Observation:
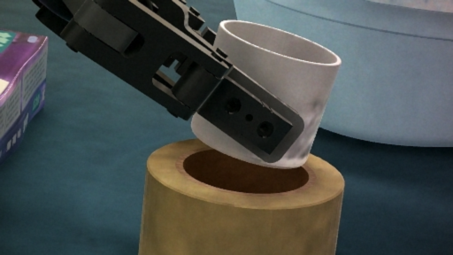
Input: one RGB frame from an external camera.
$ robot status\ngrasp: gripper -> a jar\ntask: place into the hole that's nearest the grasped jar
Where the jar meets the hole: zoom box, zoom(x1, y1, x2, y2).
zoom(110, 0, 340, 230)
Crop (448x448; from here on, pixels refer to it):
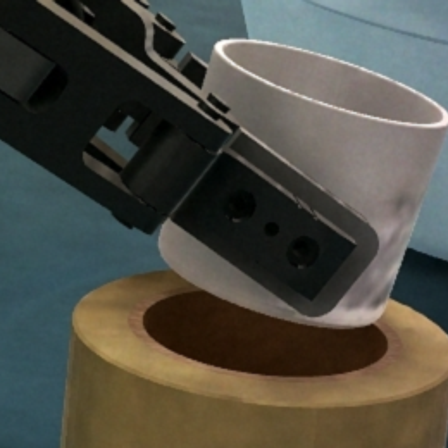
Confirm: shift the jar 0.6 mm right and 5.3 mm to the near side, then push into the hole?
Not yet. Tilt the jar's tail end 11 degrees left and 4 degrees to the near side, pivoting on its leading end. Then make that move, and push it straight in.
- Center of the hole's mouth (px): [265, 331]
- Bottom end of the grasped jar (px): [267, 285]
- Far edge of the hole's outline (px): [269, 291]
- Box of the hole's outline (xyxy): [142, 288, 387, 377]
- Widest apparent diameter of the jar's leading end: 232 px
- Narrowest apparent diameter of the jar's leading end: 61 px
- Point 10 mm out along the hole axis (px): [270, 285]
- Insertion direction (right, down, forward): [-0.10, 0.94, 0.32]
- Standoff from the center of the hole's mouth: 8.1 mm
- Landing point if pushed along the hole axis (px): [263, 322]
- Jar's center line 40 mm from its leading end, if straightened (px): [288, 98]
